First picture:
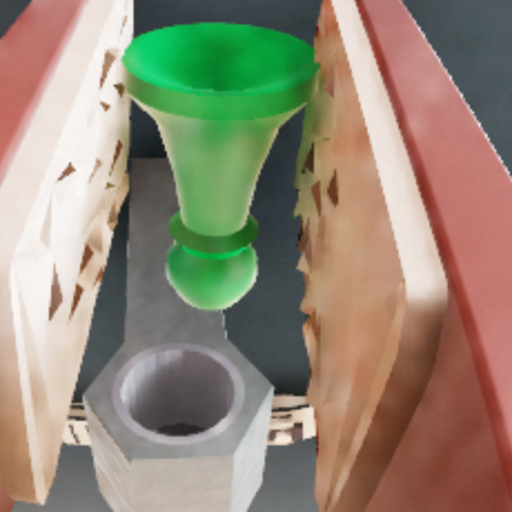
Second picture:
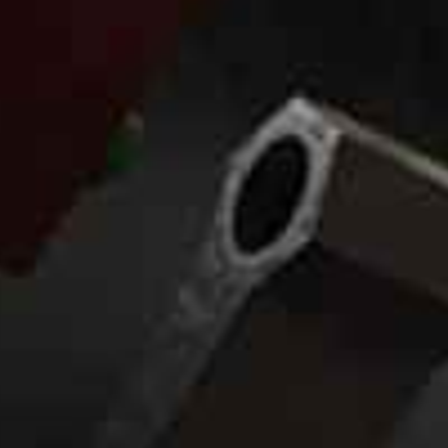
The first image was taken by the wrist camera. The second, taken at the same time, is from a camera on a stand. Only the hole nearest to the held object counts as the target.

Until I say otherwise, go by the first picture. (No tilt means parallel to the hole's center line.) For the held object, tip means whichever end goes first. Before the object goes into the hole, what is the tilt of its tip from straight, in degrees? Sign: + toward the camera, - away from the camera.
+7°
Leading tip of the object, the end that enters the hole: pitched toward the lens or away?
Toward the lens
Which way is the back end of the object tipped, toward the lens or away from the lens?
Away from the lens
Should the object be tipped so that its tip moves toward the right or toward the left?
Its tip should move toward the right.
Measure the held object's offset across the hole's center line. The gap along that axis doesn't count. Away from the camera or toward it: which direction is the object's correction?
Toward the camera.
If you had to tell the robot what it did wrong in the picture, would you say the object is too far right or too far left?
I'd say it's too far right.
